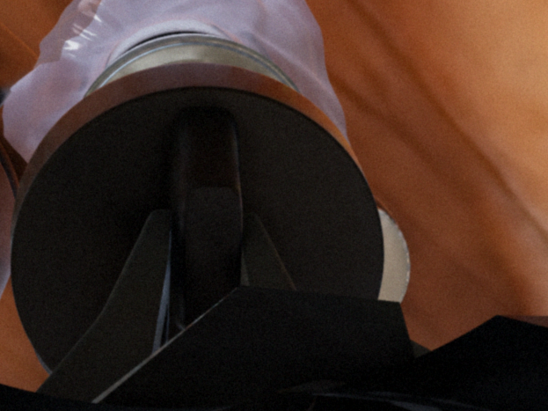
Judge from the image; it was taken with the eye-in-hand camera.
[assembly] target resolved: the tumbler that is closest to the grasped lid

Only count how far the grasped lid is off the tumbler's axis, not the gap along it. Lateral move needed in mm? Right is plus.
3 mm
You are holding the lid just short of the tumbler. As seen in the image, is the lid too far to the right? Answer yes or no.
No
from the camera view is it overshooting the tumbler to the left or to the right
to the left
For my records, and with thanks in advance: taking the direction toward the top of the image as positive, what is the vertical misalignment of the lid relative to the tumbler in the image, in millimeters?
-2 mm
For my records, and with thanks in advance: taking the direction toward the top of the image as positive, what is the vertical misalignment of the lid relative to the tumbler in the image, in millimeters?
-2 mm
